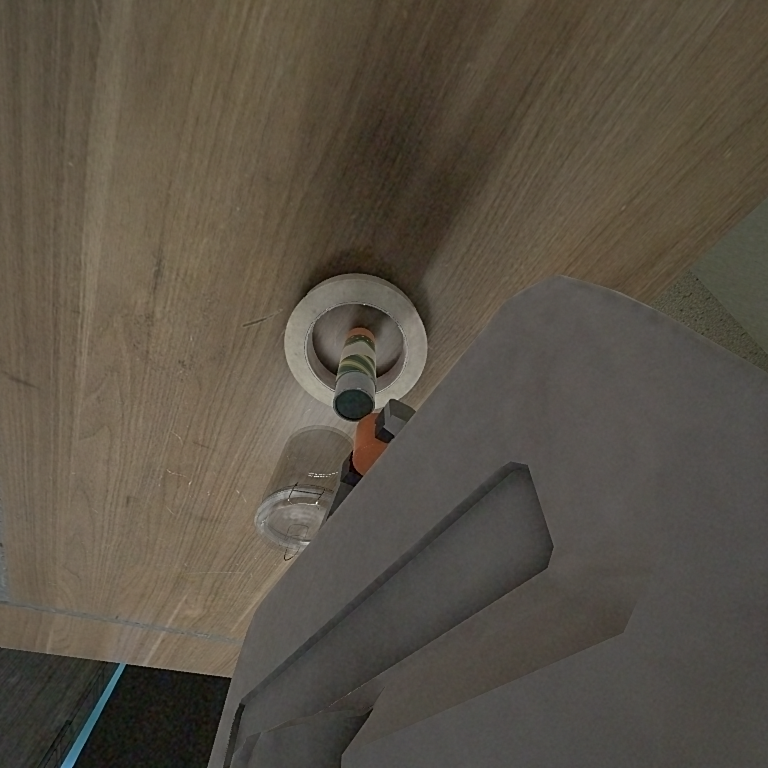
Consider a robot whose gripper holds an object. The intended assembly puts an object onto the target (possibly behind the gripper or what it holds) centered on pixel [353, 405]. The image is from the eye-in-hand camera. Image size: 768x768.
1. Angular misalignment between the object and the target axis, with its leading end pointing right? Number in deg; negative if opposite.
2.1
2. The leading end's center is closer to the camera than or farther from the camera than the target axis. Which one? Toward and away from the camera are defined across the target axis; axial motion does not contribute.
farther
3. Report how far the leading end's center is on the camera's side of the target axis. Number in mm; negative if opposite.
-12.6
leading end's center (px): (379, 431)
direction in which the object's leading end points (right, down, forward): [0.00, -0.48, 0.88]
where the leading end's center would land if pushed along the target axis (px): (378, 423)
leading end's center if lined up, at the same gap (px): (353, 413)
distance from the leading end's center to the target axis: 19.5 mm
